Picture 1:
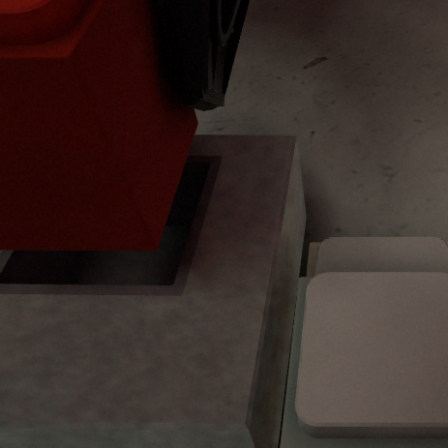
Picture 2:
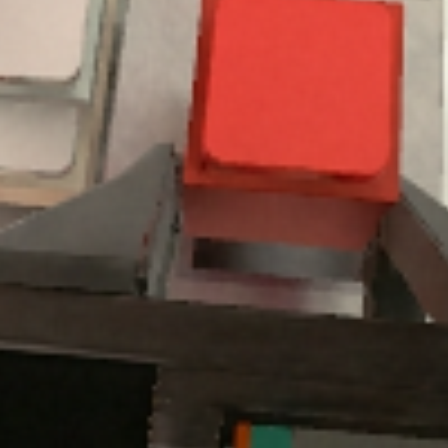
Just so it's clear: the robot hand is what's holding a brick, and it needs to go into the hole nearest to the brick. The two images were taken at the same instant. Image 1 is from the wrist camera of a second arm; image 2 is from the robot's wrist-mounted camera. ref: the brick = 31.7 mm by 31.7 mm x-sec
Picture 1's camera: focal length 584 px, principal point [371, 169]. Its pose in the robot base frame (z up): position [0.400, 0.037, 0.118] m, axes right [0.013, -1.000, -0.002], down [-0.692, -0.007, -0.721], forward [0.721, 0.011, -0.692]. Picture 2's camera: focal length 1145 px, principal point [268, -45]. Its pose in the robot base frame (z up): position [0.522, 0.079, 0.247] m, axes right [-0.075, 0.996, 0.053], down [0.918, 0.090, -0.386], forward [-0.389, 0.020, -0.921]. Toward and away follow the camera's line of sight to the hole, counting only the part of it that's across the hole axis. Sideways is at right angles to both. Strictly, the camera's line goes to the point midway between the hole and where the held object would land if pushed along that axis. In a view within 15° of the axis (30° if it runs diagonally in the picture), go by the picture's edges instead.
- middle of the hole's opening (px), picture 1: [113, 217]
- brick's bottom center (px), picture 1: [93, 180]
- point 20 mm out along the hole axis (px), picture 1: [78, 142]
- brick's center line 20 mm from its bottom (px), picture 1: [49, 94]
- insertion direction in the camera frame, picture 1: [0.00, 0.72, 0.69]
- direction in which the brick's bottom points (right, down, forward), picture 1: [0.01, 0.70, 0.72]
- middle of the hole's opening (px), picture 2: [283, 187]
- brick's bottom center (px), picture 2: [280, 155]
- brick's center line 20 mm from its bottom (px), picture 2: [288, 123]
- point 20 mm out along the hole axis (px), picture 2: [290, 164]
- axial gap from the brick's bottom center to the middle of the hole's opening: 1.34 cm
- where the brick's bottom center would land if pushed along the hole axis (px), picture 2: [275, 171]
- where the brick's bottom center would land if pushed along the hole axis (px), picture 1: [116, 228]

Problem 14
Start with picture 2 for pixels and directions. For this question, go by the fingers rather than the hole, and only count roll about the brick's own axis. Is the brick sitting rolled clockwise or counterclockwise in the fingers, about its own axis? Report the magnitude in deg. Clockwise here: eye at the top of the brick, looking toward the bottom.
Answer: 0°

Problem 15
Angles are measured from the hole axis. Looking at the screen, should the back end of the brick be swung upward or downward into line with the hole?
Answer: downward

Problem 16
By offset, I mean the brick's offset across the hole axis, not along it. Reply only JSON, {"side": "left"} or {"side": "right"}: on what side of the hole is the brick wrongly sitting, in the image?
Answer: {"side": "left"}

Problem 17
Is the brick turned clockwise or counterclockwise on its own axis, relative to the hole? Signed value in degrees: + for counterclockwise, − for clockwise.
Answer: 0

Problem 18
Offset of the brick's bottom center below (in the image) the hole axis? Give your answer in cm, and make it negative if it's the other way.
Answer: -0.31

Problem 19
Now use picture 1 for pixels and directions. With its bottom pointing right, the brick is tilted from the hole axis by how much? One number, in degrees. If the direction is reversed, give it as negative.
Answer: 1
